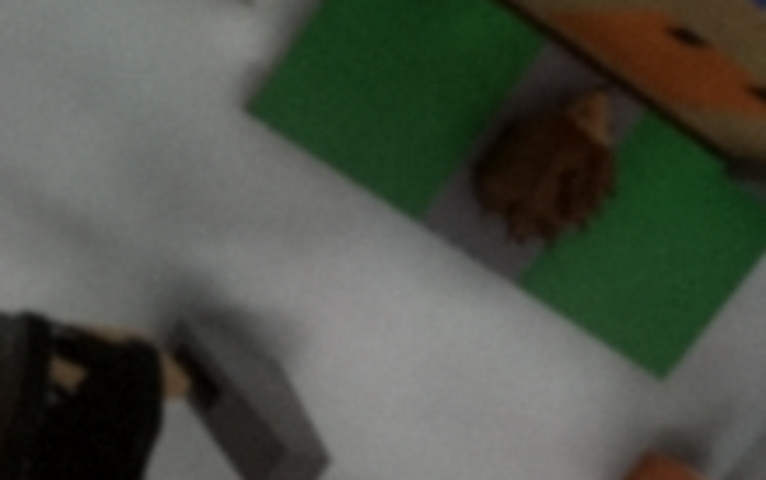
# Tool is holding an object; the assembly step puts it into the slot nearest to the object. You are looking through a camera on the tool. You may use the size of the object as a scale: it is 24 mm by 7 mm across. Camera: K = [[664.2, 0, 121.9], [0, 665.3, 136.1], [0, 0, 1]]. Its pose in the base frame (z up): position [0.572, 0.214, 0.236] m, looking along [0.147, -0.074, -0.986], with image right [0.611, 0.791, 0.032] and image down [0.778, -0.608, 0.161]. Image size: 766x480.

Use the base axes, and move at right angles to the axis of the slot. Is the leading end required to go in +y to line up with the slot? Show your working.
Move down in the image ≈ 0.7 mm, along [0.53, -0.73, 0.44]
Move away from the camera ≈ 7.5 mm, along [-0.20, -0.61, -0.77]
y: 0.7 × -0.73 + 7.5 × -0.61 = -5.1 mm
Answer: No

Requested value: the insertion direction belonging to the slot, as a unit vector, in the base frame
[0.83, 0.31, -0.47]

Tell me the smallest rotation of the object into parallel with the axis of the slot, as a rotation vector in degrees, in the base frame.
[-1, -5, -5]

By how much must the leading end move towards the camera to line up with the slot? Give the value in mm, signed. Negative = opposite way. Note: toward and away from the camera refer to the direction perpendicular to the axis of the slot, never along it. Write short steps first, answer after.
Leading end at (164, 365), slot at (194, 375)
Gap along the axis ≈ 21.8 mm
Pushed straight in, it lands at (211, 377)
Its miss has a component of 16.9 px towards the camera
Scale that way ≈ 2.26 px/mm
Offset = 16.9 / 2.26 = 7.5 mm
Answer: -7.5

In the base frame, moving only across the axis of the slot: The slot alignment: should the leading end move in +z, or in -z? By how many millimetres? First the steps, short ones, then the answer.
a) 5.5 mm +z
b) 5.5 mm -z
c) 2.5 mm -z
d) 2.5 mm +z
Move down in the image ≈ 0.7 mm, along [0.53, -0.73, 0.44]
Move away from the camera ≈ 7.5 mm, along [-0.20, -0.61, -0.77]
z: 0.7 × 0.44 + 7.5 × -0.77 = -5.5 mm
Answer: b

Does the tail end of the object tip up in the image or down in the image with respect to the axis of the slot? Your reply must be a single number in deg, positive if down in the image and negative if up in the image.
7

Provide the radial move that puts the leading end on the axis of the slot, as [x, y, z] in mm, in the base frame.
[-1.2, -5.0, -5.4]

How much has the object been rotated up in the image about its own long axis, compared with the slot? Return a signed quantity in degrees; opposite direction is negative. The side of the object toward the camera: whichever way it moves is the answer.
1

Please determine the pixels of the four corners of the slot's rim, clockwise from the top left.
(182, 339), (222, 391), (207, 414), (168, 360)

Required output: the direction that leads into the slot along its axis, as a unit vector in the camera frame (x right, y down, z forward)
[0.74, 0.38, 0.56]

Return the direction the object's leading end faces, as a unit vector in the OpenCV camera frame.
[0.75, 0.27, 0.60]

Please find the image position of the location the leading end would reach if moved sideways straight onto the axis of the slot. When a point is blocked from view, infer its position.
(147, 363)
